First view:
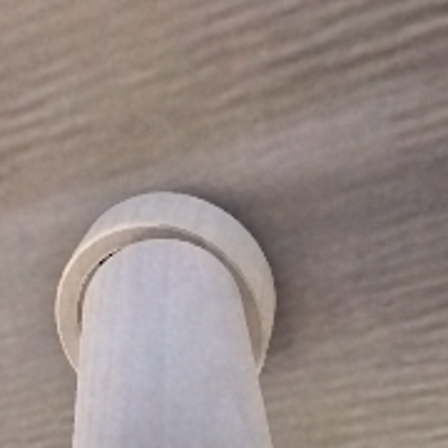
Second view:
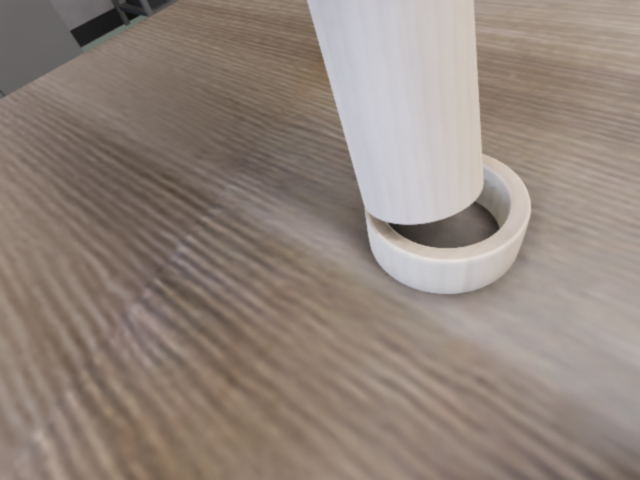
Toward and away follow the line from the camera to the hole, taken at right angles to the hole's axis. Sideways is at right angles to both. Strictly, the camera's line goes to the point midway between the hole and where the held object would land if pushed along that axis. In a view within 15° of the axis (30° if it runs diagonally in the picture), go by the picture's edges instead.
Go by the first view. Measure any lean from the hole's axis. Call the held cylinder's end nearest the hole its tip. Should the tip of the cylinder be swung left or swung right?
It should be swung right.

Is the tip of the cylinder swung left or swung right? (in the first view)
It's swung left.

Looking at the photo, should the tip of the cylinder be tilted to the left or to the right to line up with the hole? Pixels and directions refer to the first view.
To the right.

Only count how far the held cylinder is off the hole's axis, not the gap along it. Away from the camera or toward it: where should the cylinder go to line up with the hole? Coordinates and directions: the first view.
Away from it
